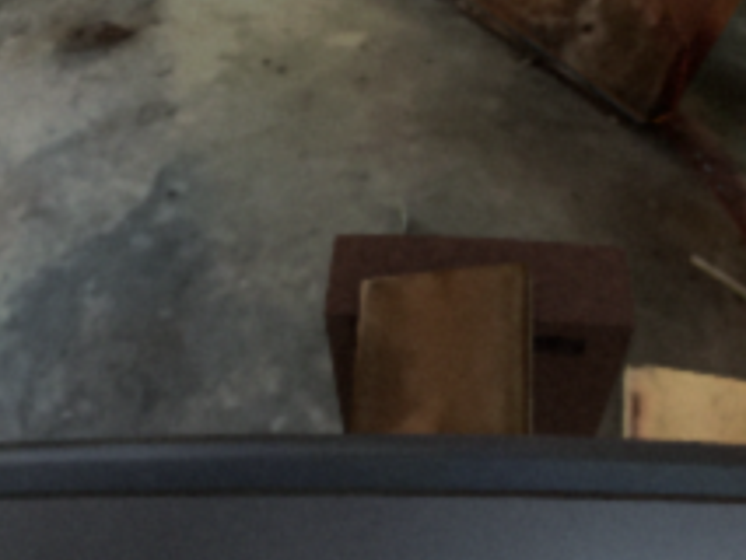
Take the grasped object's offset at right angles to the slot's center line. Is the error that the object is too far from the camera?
No
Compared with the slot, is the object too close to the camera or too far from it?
Too close
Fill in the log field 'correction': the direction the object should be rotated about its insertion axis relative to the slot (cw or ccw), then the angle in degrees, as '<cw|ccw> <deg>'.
cw 14
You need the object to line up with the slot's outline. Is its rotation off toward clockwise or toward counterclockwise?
It's off toward counterclockwise.
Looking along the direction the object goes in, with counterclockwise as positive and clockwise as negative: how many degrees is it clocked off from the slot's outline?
14°
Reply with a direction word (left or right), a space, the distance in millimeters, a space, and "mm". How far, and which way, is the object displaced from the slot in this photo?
left 18.3 mm
